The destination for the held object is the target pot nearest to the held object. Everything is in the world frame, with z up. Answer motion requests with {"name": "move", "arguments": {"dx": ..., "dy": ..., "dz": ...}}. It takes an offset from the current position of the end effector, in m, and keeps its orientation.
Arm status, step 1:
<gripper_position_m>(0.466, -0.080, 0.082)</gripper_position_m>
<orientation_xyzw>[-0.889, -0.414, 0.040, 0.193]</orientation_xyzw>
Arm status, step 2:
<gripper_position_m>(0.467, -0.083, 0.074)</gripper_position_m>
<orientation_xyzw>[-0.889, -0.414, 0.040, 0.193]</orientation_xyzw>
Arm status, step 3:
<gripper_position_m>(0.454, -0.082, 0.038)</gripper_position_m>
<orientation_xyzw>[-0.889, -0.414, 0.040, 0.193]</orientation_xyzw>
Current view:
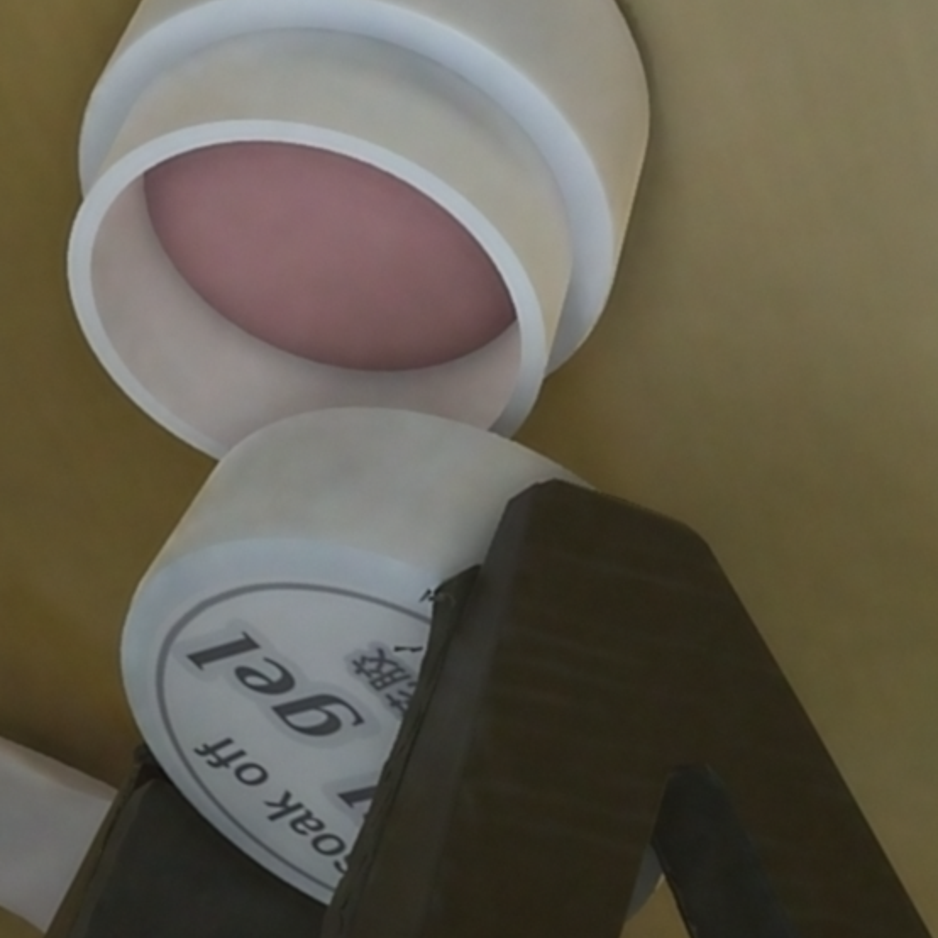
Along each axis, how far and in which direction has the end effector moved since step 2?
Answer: (-0.013, 0.001, -0.036)
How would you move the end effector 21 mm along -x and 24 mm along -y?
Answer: {"name": "move", "arguments": {"dx": -0.021, "dy": -0.024, "dz": 0.000}}
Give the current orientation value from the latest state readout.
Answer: [-0.889, -0.414, 0.040, 0.193]
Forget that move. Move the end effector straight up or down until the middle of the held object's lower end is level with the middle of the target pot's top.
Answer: {"name": "move", "arguments": {"dx": 0.000, "dy": 0.000, "dz": -0.008}}
